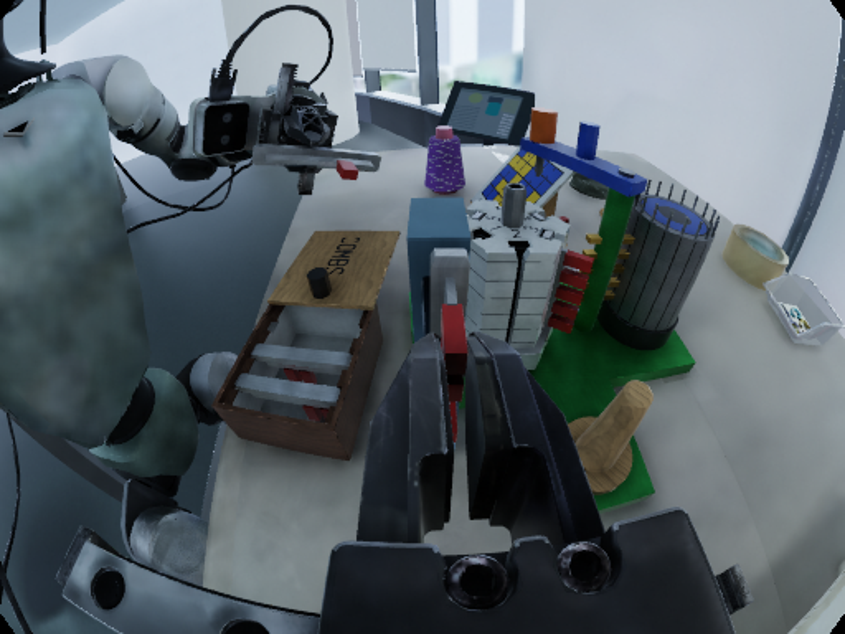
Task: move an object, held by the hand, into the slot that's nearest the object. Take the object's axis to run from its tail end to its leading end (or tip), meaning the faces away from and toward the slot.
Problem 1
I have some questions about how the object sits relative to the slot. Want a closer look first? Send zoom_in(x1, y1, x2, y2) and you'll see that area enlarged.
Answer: zoom_in(220, 40, 660, 480)
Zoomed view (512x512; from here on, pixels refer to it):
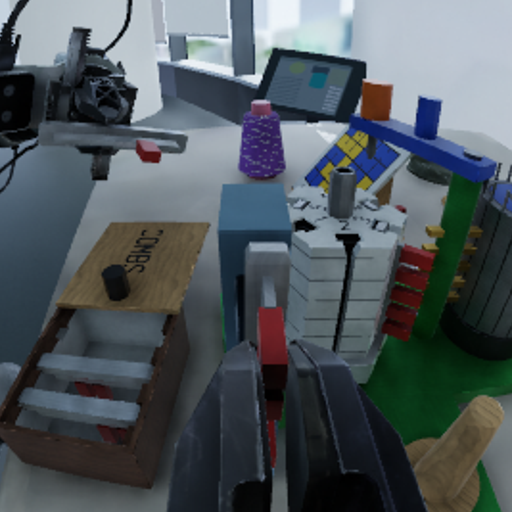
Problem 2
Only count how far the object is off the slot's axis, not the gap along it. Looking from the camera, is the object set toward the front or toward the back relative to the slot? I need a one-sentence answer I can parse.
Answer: It is set toward the front.
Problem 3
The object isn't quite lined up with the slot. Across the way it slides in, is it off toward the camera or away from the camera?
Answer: toward
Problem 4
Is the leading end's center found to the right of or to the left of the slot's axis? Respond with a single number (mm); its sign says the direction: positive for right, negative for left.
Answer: 3.2
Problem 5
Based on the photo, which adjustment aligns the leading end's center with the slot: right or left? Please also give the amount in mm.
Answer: Left, 3.2 mm
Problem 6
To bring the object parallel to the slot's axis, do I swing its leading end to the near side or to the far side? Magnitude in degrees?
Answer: 0°
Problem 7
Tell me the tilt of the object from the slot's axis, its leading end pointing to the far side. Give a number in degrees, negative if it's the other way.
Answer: 0
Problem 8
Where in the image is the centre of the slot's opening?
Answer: (254, 362)
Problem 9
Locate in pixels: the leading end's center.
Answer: (262, 344)
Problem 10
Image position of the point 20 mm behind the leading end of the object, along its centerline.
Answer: (265, 392)
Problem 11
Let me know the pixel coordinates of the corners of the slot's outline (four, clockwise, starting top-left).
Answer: (233, 274), (274, 274), (268, 421), (240, 421)
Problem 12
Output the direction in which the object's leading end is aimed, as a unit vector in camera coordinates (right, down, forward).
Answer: [0.00, -0.69, 0.72]
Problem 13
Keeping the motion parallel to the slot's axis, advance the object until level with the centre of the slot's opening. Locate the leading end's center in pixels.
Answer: (262, 327)
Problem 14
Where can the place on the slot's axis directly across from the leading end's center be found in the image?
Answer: (254, 378)
